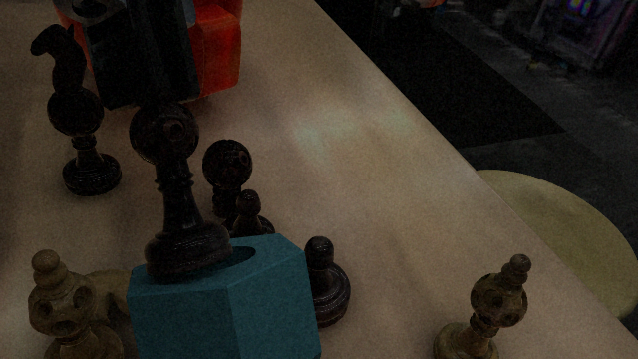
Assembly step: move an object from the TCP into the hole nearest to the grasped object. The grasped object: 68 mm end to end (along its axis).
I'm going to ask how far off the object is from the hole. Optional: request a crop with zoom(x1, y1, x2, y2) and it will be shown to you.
zoom(0, 39, 320, 359)
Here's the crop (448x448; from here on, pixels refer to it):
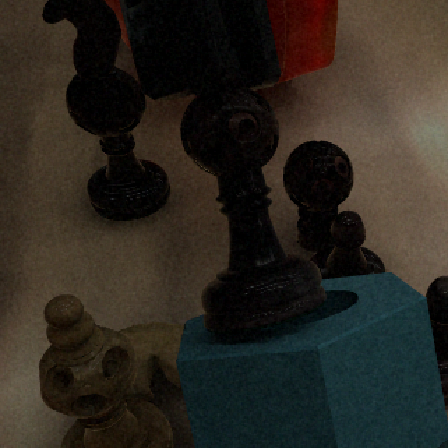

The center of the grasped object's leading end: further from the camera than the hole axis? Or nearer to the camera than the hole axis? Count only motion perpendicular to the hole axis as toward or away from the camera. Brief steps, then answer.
Leading end at (267, 313), hole at (300, 308)
Gap along the axis ≈ 2.7 mm
Pushed straight in, it lands at (269, 324)
Its miss has a component of 8.5 px nearer to the camera
Scale that way ≈ 1.06 px/mm
Offset = 8.5 / 1.06 = 8.0 mm
=> Nearer

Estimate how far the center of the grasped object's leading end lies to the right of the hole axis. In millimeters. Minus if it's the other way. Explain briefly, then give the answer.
Leading end at (267, 313), hole at (300, 308)
Gap along the axis ≈ 2.7 mm
Pushed straight in, it lands at (269, 324)
Its miss has a component of 32.9 px to the left
Scale that way ≈ 4.26 px/mm
Offset = 32.9 / 4.26 = 7.7 mm
=> -7.7

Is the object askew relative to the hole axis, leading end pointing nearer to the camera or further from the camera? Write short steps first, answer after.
If it were straight, the object would be seen about 76° from end-on
It's seen about 77° from end-on
Its tail end leans 77 - 76 = 1° further from the camera, so its leading end points nearer to the camera
=> Nearer
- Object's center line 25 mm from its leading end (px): (246, 209)
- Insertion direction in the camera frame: [0.16, 0.98, 0.13]
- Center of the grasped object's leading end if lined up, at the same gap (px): (298, 298)
